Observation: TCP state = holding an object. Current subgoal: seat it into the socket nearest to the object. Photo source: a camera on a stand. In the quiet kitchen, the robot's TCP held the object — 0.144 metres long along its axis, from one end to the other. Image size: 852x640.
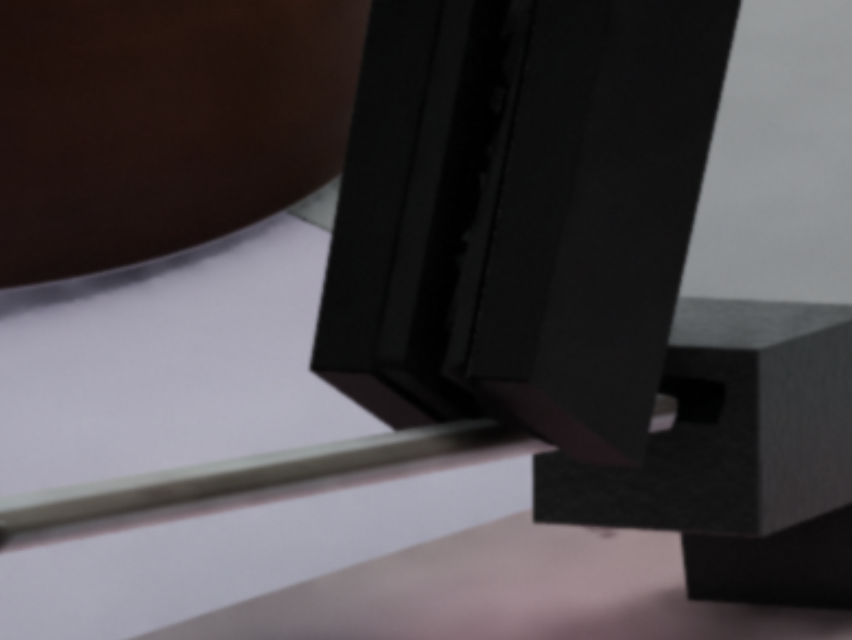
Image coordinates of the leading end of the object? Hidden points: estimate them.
(653, 409)
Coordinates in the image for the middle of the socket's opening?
(683, 399)
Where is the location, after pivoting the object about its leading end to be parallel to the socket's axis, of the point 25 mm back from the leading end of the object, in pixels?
(552, 442)
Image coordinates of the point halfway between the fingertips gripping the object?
(479, 409)
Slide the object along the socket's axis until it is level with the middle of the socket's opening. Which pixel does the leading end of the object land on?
(678, 401)
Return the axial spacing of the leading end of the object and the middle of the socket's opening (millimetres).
6.4
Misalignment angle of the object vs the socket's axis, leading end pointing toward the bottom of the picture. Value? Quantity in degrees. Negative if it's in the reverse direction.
3
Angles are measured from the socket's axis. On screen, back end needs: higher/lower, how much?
Lower, 3°
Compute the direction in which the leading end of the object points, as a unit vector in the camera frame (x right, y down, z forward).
[0.42, -0.09, 0.90]
